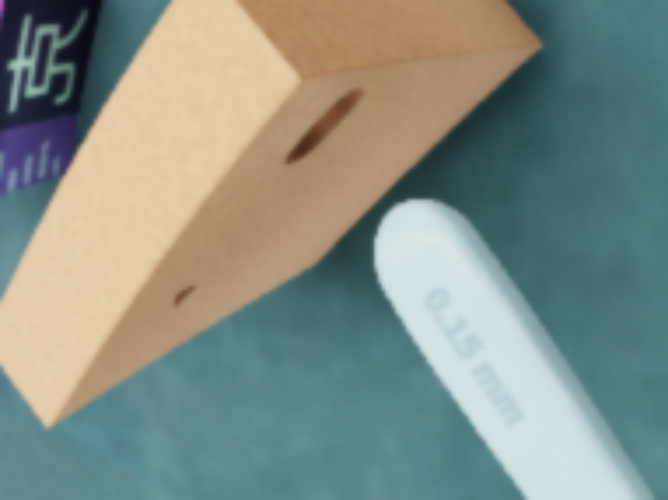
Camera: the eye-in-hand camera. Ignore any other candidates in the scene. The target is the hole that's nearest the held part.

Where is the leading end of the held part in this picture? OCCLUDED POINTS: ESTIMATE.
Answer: (395, 207)
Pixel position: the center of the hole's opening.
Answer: (324, 126)
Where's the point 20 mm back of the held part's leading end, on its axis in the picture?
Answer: (478, 336)
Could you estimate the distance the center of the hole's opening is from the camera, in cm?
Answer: 11.5 cm
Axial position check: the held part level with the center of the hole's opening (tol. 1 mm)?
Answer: no
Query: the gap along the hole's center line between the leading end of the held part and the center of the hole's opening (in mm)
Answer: 16
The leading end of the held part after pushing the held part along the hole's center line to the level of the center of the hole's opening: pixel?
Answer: (317, 114)
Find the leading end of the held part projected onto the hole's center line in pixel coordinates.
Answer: (397, 213)
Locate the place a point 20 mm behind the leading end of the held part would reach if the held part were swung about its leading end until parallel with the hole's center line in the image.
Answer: (493, 325)
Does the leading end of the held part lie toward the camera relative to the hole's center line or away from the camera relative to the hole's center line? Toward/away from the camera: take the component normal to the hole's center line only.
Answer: toward
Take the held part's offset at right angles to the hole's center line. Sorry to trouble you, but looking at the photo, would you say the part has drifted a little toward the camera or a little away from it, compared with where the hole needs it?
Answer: toward
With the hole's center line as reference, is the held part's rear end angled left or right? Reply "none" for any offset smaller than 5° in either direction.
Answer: left
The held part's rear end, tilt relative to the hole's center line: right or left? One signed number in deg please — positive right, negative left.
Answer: -7
